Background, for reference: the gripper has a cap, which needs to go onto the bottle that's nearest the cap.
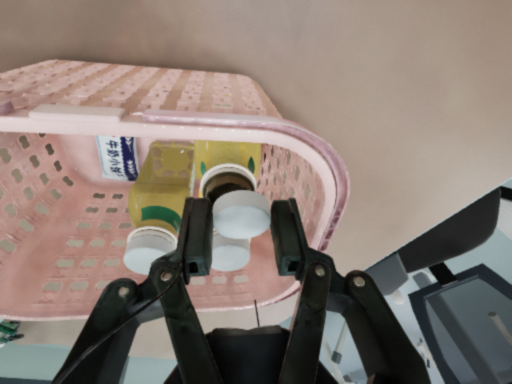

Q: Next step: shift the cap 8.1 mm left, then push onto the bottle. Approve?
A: Not yet. Tilt the cap's rear end 9 degrees closer to the camera, pivoting on its leading end. Then make that move, and guide it straight on.
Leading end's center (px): (241, 208)
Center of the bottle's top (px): (229, 201)
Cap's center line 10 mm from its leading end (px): (242, 220)
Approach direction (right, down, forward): [-0.11, -0.64, 0.76]
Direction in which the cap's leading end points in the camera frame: [-0.08, -0.75, 0.66]
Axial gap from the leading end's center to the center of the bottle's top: 8.5 mm
